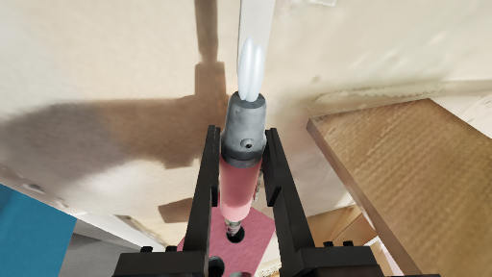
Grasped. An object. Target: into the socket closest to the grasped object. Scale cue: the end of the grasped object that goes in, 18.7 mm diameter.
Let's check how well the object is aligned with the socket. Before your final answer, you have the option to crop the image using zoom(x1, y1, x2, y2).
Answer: zoom(180, 160, 280, 260)
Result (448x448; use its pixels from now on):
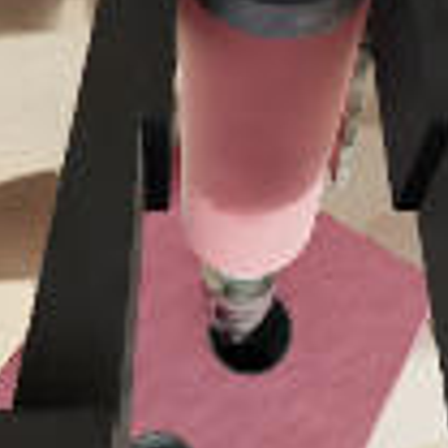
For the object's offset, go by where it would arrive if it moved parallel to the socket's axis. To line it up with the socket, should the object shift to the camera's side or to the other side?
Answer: the camera's side
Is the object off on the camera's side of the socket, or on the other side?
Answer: the other side
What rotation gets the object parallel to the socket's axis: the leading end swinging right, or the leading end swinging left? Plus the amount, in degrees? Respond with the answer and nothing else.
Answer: left, 0.4°
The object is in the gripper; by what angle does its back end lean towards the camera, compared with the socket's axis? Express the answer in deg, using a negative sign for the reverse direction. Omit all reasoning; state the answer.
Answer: -0.1
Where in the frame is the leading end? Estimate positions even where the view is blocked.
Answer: (235, 304)
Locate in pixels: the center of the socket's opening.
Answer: (250, 329)
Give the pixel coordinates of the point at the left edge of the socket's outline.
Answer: (211, 322)
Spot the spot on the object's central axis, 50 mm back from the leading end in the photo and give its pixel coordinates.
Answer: (247, 209)
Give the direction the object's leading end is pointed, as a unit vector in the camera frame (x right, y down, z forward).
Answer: [-0.10, 0.70, 0.70]
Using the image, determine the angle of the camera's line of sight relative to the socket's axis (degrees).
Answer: 19.4°
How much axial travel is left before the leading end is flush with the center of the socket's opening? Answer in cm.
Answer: Hard to tell at this size: probably 0.00 to 1.80 cm. A closer look would help.
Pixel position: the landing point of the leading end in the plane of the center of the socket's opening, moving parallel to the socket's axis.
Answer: (233, 319)
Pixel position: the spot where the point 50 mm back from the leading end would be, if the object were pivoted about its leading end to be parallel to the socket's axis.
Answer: (249, 210)
